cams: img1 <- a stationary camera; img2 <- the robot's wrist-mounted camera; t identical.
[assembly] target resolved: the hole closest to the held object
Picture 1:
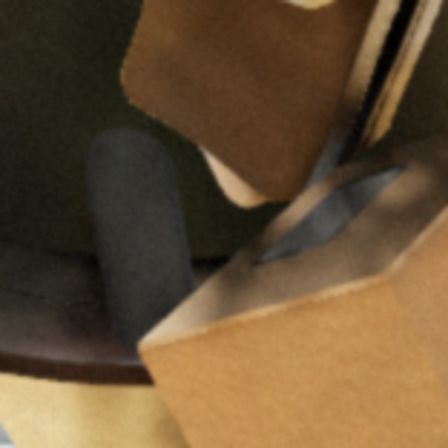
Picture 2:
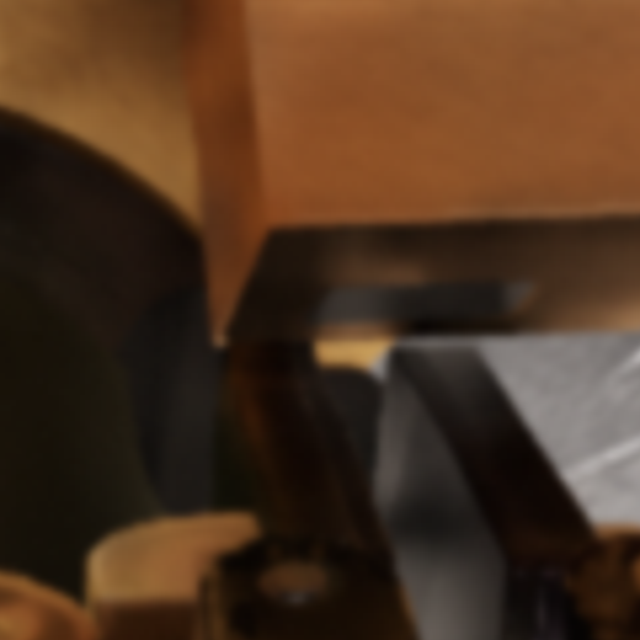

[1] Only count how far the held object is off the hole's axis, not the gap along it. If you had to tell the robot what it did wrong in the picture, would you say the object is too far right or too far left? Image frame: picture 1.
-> I'd say it's too far left.
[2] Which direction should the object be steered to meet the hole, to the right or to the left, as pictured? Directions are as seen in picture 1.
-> It should be steered to the right.
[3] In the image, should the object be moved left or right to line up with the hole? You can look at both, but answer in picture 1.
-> Right
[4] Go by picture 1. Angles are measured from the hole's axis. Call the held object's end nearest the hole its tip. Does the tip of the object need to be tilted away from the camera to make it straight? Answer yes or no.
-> yes
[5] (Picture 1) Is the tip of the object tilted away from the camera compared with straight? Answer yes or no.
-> no
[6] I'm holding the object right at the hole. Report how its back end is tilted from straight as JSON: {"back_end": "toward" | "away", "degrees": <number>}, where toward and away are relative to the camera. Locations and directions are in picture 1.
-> {"back_end": "away", "degrees": 3.1}
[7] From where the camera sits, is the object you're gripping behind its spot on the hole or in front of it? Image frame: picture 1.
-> Behind
